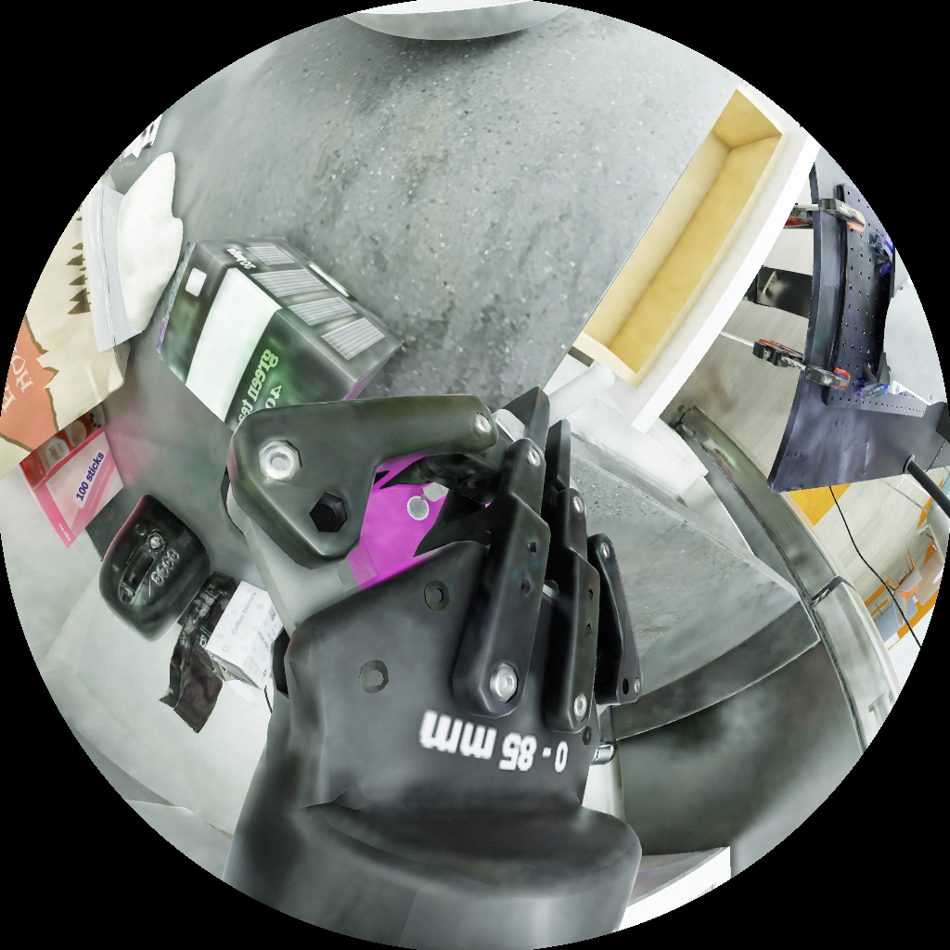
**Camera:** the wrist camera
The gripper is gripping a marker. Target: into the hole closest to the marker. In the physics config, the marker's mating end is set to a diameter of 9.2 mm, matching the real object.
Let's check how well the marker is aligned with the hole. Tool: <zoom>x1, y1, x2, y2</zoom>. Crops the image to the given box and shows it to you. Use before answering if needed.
<zoom>370, 470, 470, 570</zoom>
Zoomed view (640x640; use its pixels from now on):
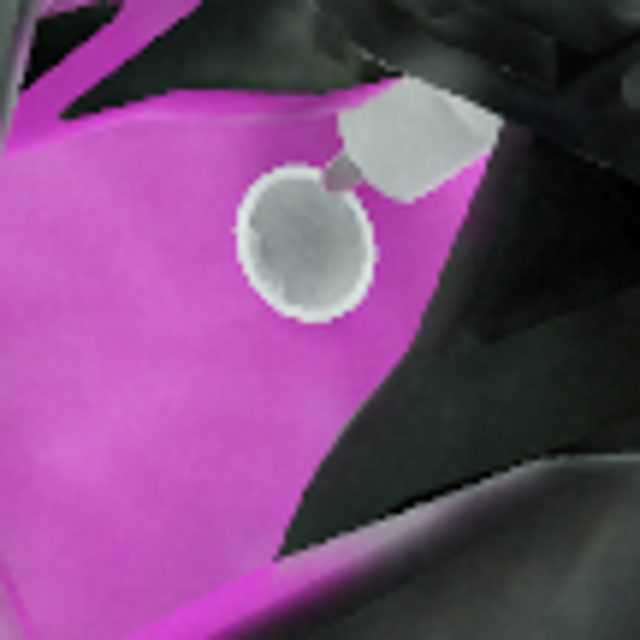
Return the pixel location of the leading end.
[326, 185]
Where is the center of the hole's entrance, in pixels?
[306, 242]
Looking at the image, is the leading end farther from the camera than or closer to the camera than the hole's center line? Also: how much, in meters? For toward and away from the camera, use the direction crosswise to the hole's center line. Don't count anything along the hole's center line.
Closer, 0.0030 m
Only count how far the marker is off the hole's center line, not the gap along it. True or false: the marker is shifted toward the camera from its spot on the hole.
True
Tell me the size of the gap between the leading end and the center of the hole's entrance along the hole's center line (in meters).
0.0109 m
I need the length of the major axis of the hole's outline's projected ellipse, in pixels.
138 px
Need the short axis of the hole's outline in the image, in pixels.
115 px
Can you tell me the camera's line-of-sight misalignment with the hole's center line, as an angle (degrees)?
32°
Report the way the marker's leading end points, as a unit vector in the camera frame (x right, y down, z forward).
[-0.73, 0.48, 0.48]
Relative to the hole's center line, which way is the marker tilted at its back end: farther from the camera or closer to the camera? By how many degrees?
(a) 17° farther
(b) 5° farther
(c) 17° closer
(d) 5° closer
a
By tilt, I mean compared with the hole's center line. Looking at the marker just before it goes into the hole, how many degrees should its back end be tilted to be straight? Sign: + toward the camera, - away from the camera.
+17°
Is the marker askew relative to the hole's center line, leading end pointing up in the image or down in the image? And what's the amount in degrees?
Down, 6°
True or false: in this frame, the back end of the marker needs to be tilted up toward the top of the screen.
False
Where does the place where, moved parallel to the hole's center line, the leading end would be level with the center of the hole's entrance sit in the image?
[260, 219]
